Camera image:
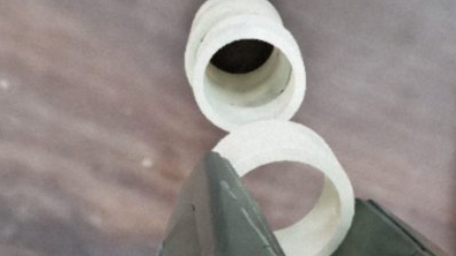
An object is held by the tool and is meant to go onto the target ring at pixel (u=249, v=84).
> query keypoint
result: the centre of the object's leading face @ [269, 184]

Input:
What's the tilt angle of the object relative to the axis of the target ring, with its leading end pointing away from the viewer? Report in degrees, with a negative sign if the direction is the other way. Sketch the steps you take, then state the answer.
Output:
If it were straight, the object would be seen about 29° from end-on
It's seen about 29° from end-on
Its back end leans 29 - 29 = 0°
Answer: 0
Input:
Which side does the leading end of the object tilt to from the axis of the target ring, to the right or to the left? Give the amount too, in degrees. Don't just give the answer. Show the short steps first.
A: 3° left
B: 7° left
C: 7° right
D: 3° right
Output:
Leading end at [269, 184]
10 mm back along its center line: [281, 217]
If it were straight, that would be at [271, 219]
The difference has a component of 9.5 px to the right
At about 7.25 px/mm, that's 9.5 / 7.25 = 1.3 mm
Its back end leans asin(1.3 / 10) = 7° that way, so its leading end points to the left
Answer: B
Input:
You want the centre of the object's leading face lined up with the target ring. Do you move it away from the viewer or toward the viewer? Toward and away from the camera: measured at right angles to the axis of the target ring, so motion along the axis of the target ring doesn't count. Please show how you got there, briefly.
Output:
Leading end at [269, 184], target ring at [249, 84]
Gap along the axis ≈ 28.2 mm
Pushed straight on, it lands at [263, 112]
Its miss has a component of 29.2 px away from the viewer
Scale that way ≈ 5.02 px/mm
Offset = 29.2 / 5.02 = 5.8 mm
Answer: toward
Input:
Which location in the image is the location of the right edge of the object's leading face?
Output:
[337, 175]
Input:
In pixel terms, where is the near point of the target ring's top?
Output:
[245, 26]
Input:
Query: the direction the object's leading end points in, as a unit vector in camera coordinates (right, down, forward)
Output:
[-0.15, -0.48, 0.86]
